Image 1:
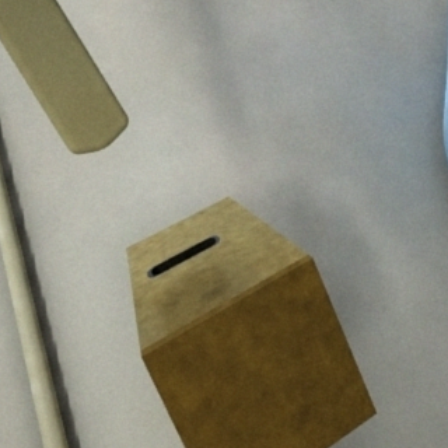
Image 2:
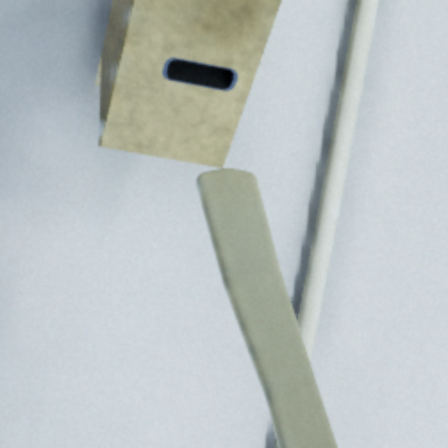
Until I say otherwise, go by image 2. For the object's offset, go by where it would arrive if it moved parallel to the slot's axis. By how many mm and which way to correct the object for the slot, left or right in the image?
4.3 mm left

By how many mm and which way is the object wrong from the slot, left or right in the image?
4.3 mm right

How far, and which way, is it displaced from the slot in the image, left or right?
4.3 mm right

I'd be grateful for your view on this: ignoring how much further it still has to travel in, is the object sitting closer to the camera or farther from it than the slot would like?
farther

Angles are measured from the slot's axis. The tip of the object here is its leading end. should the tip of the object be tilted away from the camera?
no

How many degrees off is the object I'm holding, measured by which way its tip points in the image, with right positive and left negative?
-7°

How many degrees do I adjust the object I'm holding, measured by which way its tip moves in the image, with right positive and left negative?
7°

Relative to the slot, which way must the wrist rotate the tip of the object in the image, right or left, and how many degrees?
Right, 7 degrees

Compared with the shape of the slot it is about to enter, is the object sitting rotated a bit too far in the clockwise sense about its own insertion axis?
No

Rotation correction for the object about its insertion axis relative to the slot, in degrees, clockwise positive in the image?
+8

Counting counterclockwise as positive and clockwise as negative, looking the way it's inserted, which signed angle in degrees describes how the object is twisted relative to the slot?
8°
